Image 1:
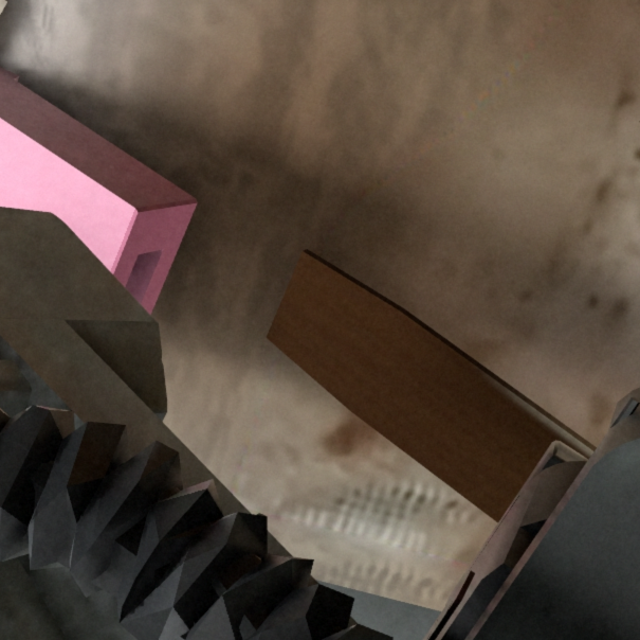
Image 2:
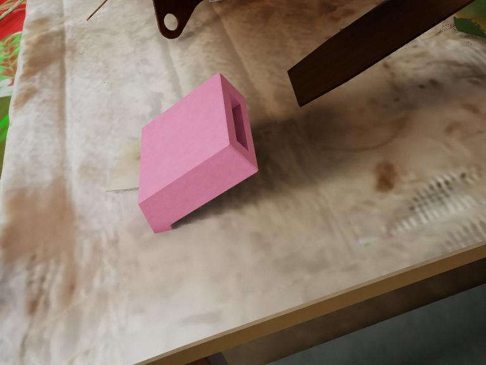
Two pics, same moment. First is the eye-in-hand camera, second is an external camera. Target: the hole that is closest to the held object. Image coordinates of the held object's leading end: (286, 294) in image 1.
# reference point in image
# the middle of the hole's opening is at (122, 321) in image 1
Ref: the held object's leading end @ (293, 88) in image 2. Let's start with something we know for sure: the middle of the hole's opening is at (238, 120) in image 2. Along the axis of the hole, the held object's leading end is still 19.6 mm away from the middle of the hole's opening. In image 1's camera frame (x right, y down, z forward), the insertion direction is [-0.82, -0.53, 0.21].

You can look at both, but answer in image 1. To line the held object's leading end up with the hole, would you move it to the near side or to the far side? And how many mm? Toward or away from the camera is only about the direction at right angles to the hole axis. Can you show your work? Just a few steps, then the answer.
Image 1: leading end at (286, 294), hole at (122, 321)
Image 2: leading end at (293, 88), hole at (238, 120)
Let g be the gap along the axis, d the offset away from image 1's camera, and s the offset downward in image 1
s ≈ -19.5 mm
In image 1 it looks 19.1 mm out along the axis: 0.9 g + 0.44 d + 0.02 s = 19.1
In image 2 it looks 1.6 mm across the axis (down is positive): 0.99 d + 0.14 s = 1.6
Solving: g = 19.5 mm, d = 4.4 mm
Answer: 4.4 mm to the near side
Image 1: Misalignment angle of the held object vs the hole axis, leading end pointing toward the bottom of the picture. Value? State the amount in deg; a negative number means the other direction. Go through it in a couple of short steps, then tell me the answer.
Leading end at (286, 294)
30 mm back along its center line: (423, 395)
If it were straight, that would be at (428, 388)
The difference has a component of 8.7 px toward the bottom of the picture
At about 6.01 px/mm, that's 8.7 / 6.01 = 1.4 mm
Its rear end leans asin(1.4 / 30) = 3° that way, so its leading end points toward the top of the picture
Answer: -3
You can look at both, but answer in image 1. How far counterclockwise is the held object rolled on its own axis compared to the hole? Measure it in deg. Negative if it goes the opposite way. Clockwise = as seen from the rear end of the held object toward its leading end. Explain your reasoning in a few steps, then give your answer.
Across its leading end, its midline runs from (268, 336) to (305, 249)
Matched to the hole, that would run from (262, 339) to (310, 247)
So it's rolled about 10° counterclockwise
Answer: 10
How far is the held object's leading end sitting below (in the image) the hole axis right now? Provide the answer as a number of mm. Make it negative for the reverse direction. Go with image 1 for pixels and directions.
-19.5
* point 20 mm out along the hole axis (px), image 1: (213, 385)
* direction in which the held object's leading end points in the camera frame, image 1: [-0.79, -0.57, 0.22]
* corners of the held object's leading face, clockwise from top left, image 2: (287, 70), (288, 72), (300, 107), (298, 105)
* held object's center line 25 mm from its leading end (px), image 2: (349, 52)
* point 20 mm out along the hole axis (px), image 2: (282, 91)
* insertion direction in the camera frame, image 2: [-0.79, 0.48, 0.38]
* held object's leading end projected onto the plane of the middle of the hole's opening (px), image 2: (253, 115)
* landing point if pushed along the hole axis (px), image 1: (197, 235)
